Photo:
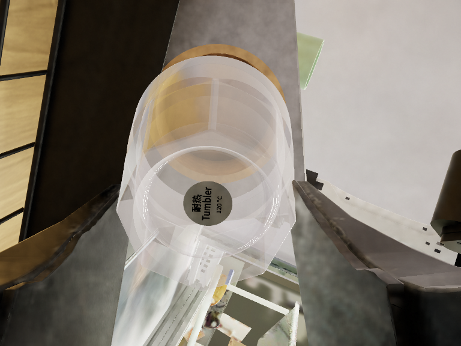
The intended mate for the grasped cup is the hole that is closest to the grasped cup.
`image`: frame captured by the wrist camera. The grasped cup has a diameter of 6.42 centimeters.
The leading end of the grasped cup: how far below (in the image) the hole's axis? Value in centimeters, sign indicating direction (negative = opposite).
+0.05

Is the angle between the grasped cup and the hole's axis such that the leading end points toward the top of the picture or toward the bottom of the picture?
Up

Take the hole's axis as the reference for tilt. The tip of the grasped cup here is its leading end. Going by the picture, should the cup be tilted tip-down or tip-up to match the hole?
tip-down

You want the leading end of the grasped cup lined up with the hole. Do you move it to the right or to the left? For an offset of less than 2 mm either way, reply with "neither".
neither

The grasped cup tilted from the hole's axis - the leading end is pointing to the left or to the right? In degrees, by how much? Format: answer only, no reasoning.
0°

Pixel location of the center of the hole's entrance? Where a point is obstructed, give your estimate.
(216, 116)

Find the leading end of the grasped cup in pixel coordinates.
(212, 136)

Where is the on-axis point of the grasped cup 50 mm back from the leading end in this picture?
(209, 183)

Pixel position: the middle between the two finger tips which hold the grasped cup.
(208, 179)

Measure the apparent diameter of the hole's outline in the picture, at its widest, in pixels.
123 px

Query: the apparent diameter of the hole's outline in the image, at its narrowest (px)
122 px

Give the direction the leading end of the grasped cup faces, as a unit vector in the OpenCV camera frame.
[-0.02, -0.36, 0.93]

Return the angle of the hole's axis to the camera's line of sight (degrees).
7°

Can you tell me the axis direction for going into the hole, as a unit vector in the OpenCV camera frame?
[-0.01, -0.24, 0.97]

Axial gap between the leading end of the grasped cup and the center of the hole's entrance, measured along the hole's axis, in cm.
Hard to tell from nearly end-on: roughly 4.20 to 6.80 cm. A look from the side would help.

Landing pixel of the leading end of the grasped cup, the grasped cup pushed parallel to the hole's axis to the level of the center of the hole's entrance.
(215, 117)

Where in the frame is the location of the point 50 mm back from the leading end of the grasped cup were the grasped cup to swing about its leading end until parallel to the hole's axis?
(207, 163)
